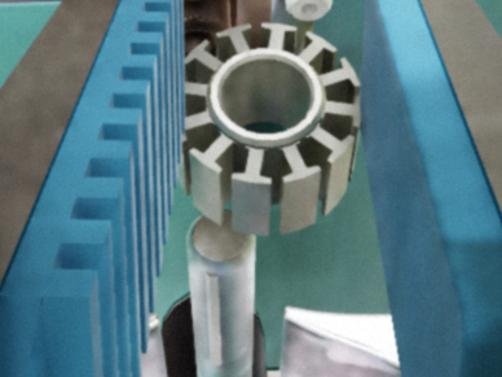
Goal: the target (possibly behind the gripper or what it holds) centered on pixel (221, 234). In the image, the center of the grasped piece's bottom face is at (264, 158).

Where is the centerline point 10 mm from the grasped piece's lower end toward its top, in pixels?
(265, 101)

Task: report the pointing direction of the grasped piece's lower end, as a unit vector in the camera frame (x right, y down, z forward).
[0.00, 0.63, 0.78]

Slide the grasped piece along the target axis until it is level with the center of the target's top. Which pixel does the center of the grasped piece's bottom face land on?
(262, 217)

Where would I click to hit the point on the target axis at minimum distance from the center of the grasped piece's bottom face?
(219, 176)

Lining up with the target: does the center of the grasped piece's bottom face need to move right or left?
left

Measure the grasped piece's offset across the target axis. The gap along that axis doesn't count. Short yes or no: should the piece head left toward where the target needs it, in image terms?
Yes

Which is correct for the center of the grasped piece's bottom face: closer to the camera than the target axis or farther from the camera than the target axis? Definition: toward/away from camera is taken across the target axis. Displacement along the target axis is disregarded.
farther

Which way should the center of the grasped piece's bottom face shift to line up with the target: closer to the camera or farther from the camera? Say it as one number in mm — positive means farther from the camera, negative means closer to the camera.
-2.1

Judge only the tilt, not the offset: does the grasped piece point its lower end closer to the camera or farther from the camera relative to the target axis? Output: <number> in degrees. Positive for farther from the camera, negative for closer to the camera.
1

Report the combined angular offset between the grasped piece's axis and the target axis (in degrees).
1
